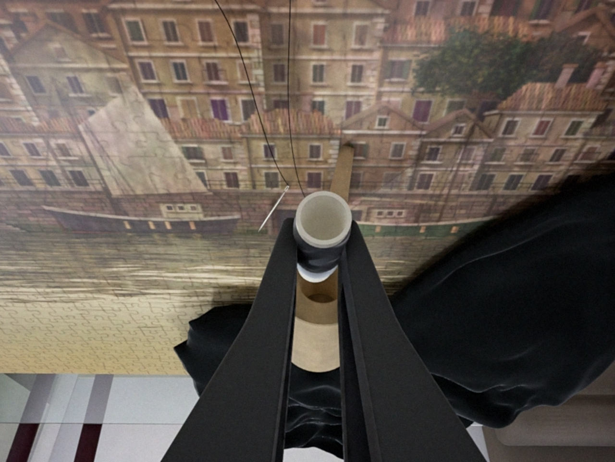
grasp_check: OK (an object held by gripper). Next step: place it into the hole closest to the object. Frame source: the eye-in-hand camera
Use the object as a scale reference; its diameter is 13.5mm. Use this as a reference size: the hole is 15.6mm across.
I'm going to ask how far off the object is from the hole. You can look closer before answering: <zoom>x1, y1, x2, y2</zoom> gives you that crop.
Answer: <zoom>220, 90, 470, 340</zoom>
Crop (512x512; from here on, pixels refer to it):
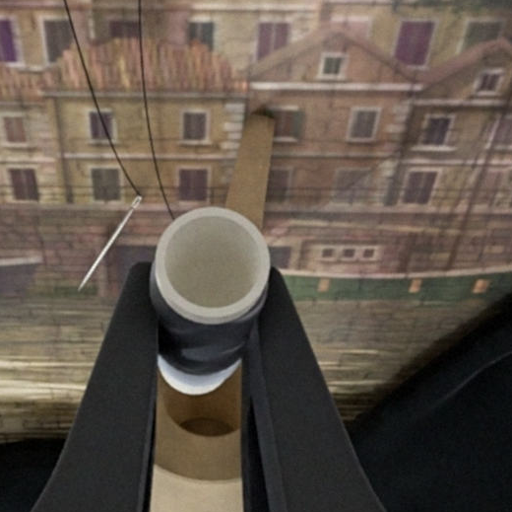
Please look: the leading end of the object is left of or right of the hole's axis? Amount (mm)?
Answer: left, 3 mm
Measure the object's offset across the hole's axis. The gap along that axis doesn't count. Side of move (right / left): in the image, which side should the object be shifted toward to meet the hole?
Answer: Right
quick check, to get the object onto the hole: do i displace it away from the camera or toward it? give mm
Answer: toward the camera, 1 mm
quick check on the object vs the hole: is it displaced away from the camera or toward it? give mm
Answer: away from the camera, 1 mm
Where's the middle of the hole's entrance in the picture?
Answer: (209, 395)
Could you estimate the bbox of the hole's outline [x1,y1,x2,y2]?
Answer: [162, 356, 256, 436]
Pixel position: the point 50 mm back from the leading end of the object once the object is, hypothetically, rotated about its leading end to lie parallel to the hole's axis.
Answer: (209, 107)
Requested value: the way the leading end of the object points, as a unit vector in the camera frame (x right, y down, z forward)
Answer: [-0.02, 0.26, 0.97]
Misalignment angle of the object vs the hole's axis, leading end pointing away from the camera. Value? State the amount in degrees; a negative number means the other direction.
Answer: 24
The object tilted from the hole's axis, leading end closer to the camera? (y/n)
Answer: no
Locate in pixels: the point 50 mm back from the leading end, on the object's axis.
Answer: (211, 267)
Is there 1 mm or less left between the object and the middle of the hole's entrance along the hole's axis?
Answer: no
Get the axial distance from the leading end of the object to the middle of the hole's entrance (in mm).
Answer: 9 mm
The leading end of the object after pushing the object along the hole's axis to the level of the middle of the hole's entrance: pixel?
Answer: (193, 389)
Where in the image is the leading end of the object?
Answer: (195, 357)
